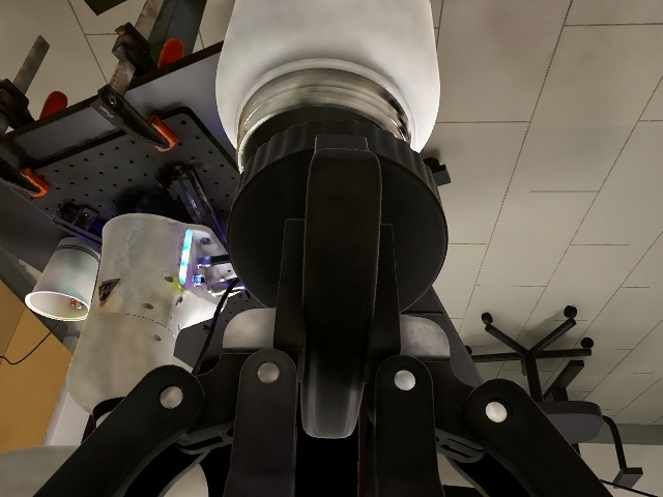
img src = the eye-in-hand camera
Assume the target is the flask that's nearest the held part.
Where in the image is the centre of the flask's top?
(322,170)
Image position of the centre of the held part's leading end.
(336,213)
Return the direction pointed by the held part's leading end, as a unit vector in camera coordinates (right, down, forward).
[0.03, -0.57, 0.82]
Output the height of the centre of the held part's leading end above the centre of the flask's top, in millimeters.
19.9 mm
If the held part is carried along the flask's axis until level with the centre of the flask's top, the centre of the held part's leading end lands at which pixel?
(339,170)
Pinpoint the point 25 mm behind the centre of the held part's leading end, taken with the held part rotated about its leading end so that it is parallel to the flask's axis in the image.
(333,274)
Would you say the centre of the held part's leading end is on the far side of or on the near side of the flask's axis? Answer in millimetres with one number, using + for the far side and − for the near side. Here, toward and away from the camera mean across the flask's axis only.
-0.4
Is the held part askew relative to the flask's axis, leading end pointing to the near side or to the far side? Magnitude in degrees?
far side, 19°
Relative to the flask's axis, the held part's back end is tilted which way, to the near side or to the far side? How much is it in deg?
near side, 19°
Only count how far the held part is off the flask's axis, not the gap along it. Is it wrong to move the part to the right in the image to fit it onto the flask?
Yes
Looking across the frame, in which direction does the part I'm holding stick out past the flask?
To the right.
